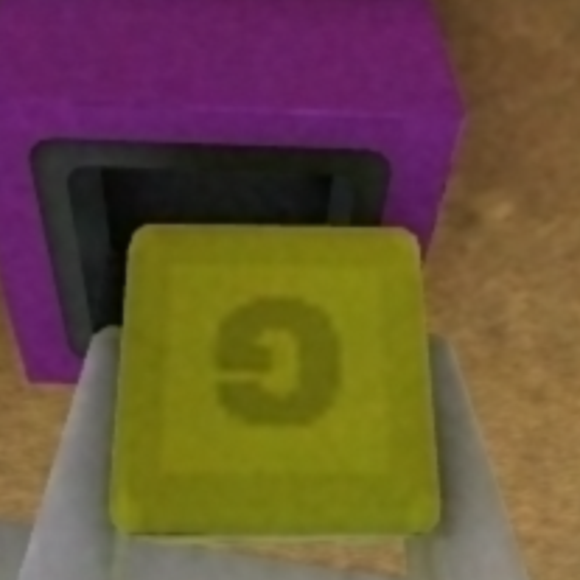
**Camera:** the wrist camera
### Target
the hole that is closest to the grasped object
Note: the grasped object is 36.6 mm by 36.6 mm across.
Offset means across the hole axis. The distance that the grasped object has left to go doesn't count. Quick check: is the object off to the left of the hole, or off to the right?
It's off to the right.
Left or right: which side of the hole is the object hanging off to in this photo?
right
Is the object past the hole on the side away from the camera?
No
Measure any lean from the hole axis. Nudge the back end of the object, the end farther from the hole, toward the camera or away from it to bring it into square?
Toward the camera
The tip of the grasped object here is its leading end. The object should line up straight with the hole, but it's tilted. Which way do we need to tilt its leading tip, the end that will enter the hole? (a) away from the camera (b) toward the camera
a
